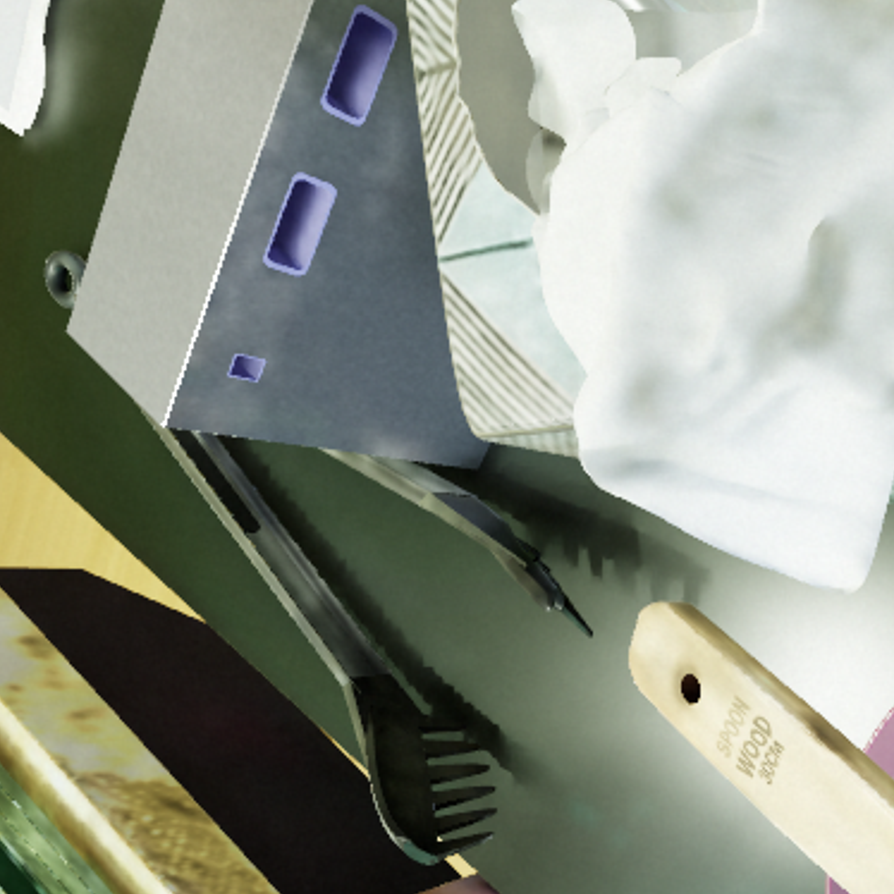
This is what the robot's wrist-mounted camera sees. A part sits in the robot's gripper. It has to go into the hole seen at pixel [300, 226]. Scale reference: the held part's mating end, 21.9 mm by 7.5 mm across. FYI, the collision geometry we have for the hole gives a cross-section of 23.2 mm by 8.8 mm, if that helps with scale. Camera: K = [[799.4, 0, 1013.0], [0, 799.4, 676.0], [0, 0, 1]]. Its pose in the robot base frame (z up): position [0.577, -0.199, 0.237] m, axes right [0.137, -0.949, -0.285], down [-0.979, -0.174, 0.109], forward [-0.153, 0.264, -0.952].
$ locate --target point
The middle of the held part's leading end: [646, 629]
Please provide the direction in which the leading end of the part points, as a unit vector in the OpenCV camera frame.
[-0.74, -0.54, 0.39]
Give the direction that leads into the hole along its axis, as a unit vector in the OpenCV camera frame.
[-0.75, -0.64, 0.15]
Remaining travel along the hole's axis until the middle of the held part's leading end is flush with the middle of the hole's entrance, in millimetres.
156.8 mm
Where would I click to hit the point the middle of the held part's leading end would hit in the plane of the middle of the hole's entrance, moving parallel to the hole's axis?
[199, 215]
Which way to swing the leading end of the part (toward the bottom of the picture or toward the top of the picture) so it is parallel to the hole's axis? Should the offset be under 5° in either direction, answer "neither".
neither
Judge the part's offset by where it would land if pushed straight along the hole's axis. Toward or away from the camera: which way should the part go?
Away from the camera
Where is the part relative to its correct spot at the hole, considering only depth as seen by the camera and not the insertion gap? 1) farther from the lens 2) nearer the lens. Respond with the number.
2
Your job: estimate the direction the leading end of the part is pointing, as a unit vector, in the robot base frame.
[0.37, 0.90, -0.22]
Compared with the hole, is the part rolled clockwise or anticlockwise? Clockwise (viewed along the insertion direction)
anticlockwise
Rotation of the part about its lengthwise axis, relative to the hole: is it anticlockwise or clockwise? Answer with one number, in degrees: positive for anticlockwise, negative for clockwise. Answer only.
9
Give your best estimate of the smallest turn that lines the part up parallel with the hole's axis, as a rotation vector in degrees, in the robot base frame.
[11, -6, -8]
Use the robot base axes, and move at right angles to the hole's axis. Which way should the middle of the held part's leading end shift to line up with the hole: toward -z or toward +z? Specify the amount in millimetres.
-z, 19.2 mm
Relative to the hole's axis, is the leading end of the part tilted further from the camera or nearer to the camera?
further
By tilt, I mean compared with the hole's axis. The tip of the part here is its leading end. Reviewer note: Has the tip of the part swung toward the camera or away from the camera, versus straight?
The tip has swung 15° away from the camera.
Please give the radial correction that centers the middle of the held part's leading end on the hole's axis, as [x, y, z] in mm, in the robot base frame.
[5.5, -3.2, -19.2]
